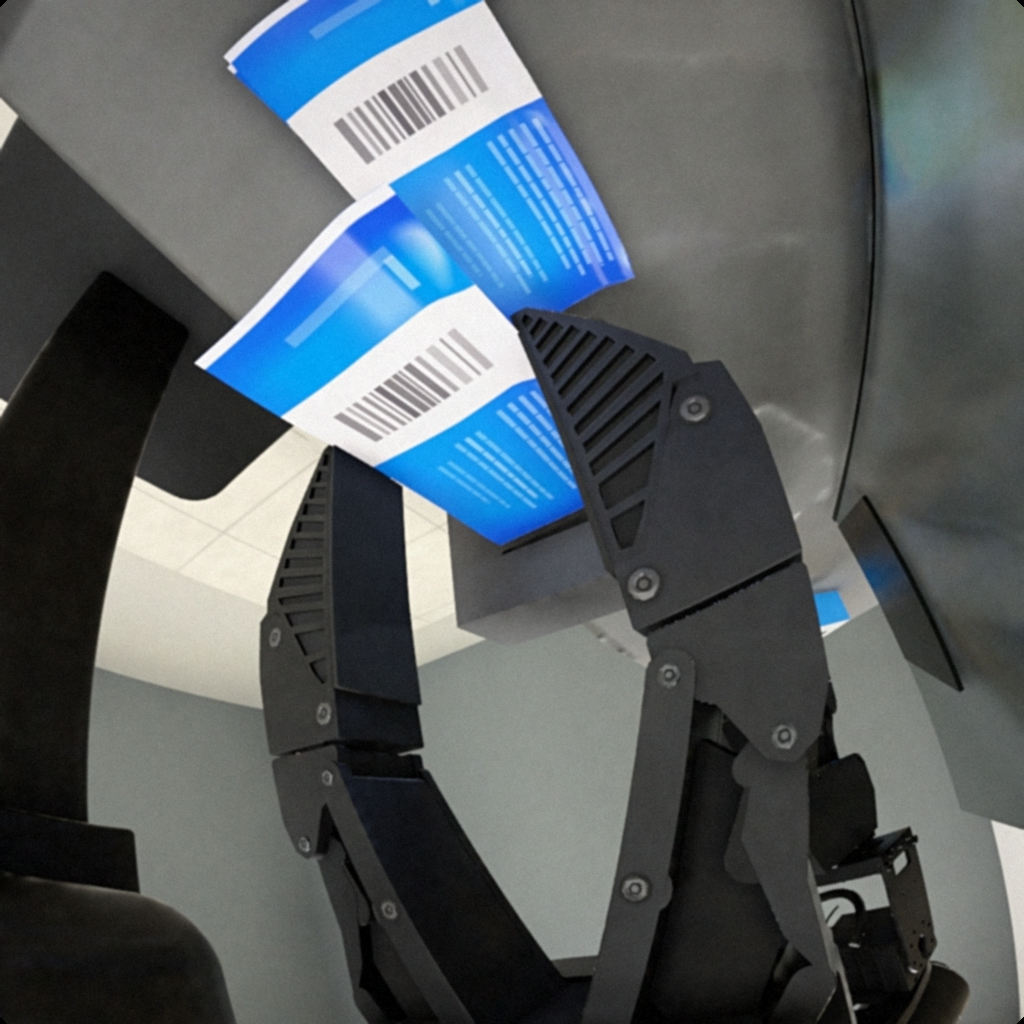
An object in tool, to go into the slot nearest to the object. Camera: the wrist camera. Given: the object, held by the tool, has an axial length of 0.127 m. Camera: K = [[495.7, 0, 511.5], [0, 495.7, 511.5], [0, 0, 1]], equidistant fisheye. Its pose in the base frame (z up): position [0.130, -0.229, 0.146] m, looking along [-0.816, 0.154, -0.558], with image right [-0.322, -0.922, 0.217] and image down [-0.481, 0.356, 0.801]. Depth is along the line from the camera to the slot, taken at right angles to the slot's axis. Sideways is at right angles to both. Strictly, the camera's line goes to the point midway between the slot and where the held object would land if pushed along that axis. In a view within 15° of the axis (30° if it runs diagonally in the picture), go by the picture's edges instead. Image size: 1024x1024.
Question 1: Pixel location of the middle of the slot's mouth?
(568, 523)

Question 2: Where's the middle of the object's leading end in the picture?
(566, 515)

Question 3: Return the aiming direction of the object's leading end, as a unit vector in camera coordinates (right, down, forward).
[0.51, 0.35, 0.79]

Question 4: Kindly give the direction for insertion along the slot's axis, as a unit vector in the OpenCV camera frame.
[0.49, 0.40, 0.77]

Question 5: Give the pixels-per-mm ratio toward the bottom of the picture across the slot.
2.7

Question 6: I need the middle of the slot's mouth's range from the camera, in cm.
18.1 cm

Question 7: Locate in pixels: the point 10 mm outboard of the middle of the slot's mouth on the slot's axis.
(557, 512)

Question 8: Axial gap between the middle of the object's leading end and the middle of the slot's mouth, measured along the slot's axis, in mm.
4 mm

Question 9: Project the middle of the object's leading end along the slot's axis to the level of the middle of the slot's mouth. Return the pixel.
(571, 519)

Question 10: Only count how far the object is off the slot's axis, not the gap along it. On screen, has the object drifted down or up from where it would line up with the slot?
Up

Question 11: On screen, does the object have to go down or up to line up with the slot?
Down

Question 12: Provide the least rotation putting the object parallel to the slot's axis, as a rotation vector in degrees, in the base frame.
[-1, 3, -2]

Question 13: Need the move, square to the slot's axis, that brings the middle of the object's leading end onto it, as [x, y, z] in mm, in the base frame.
[-0.3, 1.3, 1.0]

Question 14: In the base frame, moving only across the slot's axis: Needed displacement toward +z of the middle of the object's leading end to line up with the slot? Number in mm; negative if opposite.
1

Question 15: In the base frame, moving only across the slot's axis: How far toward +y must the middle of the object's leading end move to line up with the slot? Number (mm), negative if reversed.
1
